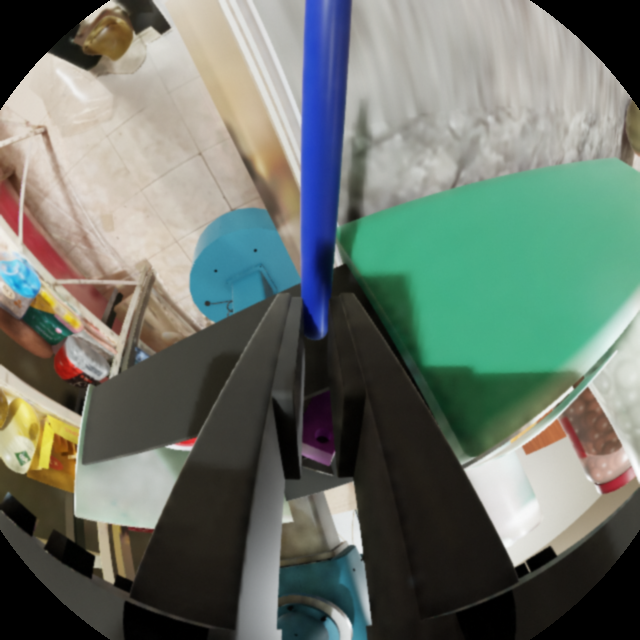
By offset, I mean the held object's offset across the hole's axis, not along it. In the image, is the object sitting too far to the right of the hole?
No
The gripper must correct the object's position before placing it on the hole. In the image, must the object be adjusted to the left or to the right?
To the right
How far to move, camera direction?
3.0 mm away from the camera.
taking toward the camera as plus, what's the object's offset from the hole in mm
+3.0 mm
